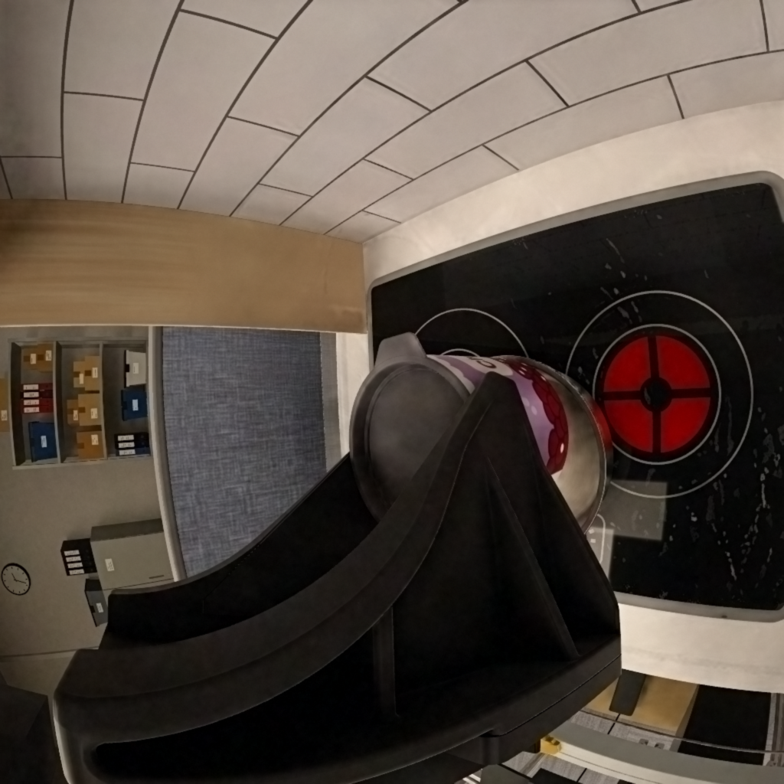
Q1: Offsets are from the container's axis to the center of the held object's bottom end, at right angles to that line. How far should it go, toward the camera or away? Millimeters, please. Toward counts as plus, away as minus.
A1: -9.5 mm

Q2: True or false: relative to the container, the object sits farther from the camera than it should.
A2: False

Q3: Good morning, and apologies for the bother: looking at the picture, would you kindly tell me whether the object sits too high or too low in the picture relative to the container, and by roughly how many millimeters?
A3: Too high, by 13.3 mm

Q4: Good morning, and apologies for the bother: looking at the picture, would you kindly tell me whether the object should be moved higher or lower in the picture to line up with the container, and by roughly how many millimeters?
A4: Lower, by 13.3 mm

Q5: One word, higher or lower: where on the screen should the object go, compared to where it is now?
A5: lower
